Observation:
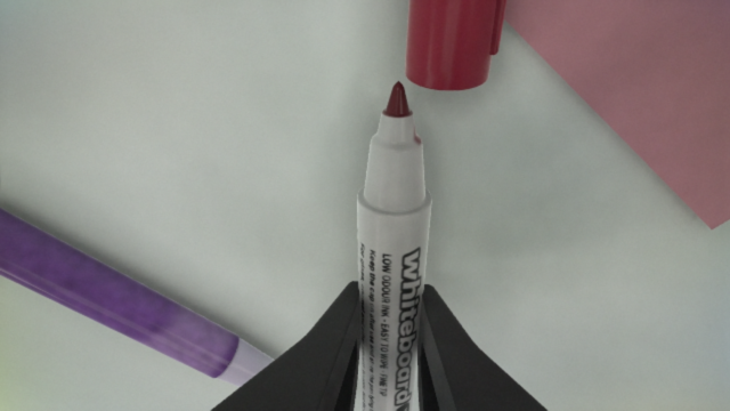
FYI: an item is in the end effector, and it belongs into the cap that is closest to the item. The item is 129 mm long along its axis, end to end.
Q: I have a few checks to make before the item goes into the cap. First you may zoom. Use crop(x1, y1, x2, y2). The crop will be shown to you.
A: crop(230, 0, 560, 330)
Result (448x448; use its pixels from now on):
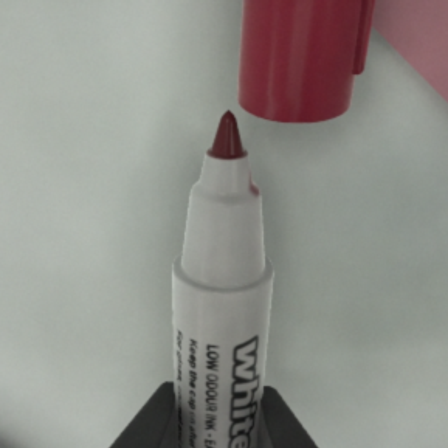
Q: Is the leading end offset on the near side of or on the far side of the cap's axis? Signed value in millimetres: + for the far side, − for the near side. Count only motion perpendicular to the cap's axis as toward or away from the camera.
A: -2
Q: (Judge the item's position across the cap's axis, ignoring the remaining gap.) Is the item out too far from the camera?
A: No
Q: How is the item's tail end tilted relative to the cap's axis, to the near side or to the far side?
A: near side
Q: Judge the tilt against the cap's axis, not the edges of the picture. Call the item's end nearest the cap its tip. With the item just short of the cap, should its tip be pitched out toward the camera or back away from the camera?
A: Out toward the camera
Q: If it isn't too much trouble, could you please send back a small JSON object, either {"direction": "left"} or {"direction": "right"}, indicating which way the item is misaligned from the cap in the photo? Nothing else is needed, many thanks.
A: {"direction": "left"}
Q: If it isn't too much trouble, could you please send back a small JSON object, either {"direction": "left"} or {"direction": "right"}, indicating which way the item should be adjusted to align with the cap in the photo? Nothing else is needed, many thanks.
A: {"direction": "right"}
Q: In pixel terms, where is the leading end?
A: (228, 109)
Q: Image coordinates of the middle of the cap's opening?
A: (293, 101)
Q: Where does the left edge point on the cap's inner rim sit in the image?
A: (243, 99)
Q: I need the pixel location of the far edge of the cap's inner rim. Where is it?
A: (292, 83)
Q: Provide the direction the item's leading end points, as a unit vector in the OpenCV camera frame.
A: [0.00, -0.85, -0.53]
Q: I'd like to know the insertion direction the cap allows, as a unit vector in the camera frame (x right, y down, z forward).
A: [-0.02, -0.79, -0.61]
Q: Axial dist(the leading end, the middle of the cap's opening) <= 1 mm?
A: yes
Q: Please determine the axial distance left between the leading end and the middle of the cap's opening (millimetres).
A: 1
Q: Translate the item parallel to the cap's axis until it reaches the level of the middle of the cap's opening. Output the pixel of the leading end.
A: (228, 104)
